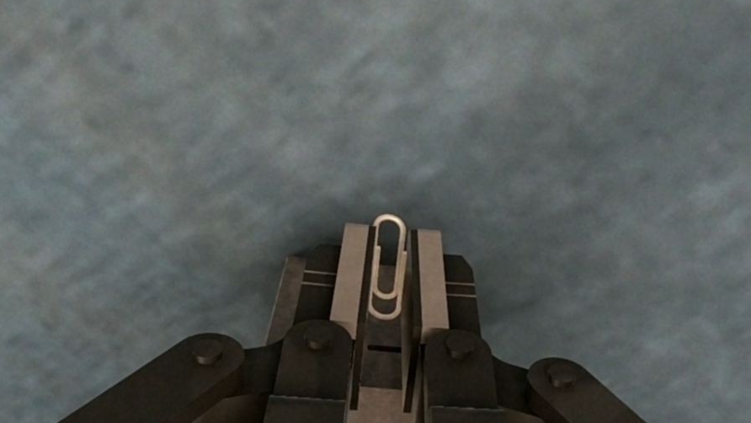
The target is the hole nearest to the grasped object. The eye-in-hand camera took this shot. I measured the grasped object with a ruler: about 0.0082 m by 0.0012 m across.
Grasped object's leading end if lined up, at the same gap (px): (388, 330)
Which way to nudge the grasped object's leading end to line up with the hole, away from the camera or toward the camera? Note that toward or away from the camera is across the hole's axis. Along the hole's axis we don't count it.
Toward
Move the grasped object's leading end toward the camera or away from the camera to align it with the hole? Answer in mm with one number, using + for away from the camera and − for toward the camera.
-4.4
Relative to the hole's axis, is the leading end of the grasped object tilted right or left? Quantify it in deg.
0°
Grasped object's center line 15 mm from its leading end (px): (387, 266)
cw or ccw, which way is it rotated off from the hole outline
cw
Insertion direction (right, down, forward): [-0.13, 0.83, 0.54]
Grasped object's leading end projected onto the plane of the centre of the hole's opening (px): (380, 336)
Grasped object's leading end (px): (382, 318)
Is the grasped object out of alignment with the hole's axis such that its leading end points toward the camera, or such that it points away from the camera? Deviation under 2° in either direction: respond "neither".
neither
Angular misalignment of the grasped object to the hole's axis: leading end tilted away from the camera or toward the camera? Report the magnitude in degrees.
1° away
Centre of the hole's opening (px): (386, 348)
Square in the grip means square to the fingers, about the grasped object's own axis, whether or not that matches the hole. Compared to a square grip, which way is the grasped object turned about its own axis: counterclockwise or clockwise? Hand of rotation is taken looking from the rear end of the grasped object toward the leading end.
Clockwise
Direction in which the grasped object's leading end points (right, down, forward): [-0.14, 0.82, 0.55]
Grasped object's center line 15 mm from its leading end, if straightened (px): (387, 265)
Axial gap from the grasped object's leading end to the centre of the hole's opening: 5.4 mm
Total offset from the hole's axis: 4.7 mm
